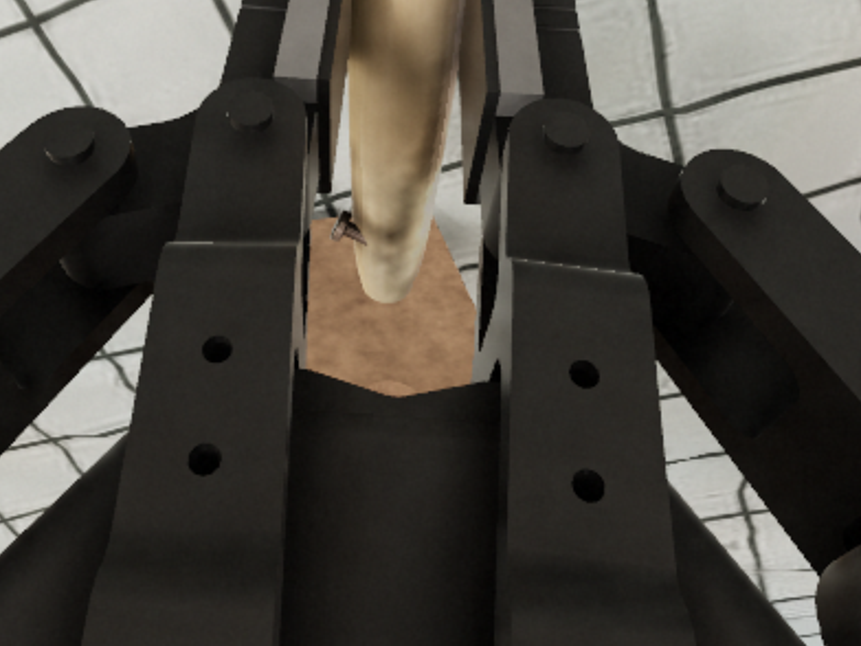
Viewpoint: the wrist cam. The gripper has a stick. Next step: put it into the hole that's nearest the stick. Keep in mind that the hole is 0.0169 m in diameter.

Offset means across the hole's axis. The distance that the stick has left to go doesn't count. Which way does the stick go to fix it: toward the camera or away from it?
Toward the camera, 8.5 mm.
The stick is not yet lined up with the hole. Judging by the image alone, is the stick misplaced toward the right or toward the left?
Toward the left
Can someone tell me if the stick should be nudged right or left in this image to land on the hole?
It should be nudged right.
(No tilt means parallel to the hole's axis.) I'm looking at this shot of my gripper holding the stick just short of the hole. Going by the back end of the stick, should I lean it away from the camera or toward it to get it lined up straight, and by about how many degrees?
Away from the camera, 2°
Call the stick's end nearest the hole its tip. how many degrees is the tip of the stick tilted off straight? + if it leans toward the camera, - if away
-2°
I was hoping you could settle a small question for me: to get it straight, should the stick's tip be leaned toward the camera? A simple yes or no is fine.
Yes
